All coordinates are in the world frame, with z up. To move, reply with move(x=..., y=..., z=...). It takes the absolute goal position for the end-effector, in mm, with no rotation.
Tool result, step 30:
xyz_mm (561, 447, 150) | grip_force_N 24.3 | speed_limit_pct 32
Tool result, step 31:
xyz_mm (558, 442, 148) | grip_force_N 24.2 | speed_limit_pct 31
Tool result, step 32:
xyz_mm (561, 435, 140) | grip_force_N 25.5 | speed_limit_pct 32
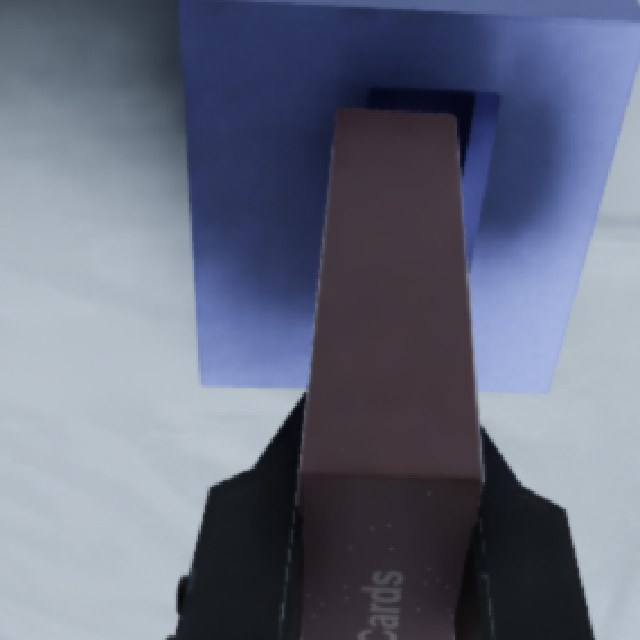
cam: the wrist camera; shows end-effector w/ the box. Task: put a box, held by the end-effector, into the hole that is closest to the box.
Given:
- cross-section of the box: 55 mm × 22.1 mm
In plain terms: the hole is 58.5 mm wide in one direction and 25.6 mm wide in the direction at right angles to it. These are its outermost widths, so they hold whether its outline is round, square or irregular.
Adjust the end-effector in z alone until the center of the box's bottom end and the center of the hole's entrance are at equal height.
move(x=561, y=435, z=131)
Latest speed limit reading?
32%
